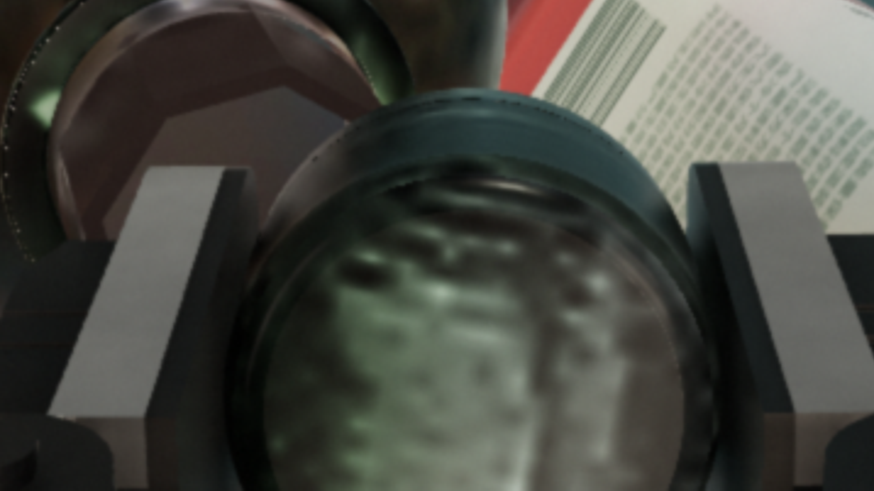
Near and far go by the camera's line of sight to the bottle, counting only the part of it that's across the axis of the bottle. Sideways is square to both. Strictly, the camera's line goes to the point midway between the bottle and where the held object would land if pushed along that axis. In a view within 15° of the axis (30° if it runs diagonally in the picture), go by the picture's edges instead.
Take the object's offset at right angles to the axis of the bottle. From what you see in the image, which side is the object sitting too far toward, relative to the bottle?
The right

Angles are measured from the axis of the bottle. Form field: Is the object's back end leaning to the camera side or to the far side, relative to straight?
The back end leans 12° to the camera side.

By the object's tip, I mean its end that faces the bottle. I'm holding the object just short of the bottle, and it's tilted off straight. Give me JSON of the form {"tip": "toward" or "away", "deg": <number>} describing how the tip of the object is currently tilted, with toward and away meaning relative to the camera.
{"tip": "away", "deg": 12}

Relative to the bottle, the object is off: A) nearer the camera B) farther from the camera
B

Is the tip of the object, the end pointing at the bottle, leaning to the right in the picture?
Yes
